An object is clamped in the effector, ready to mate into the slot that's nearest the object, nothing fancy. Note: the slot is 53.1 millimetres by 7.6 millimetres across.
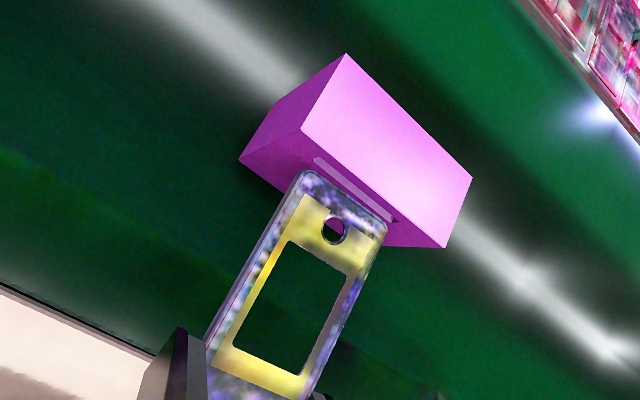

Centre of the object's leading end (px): [348, 196]
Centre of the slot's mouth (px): [357, 192]
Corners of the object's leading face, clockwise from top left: [303, 167], [310, 165], [389, 224], [381, 224]
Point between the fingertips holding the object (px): [245, 381]
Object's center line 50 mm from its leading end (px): [296, 298]
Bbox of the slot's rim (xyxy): [310, 156, 400, 222]
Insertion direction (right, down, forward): [0.45, -0.83, 0.34]
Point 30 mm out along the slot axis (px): [328, 248]
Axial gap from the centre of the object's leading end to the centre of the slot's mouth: 5.6 mm
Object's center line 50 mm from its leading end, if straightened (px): [296, 297]
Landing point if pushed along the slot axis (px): [353, 186]

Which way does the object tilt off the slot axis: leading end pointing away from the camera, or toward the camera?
Toward

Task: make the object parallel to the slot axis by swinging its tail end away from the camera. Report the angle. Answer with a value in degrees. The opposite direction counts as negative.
-4

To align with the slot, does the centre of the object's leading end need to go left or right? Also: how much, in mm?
Right, 2.7 mm

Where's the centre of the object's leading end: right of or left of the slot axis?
Left

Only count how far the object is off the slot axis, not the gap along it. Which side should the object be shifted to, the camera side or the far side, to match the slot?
The far side, 3.4 mm.
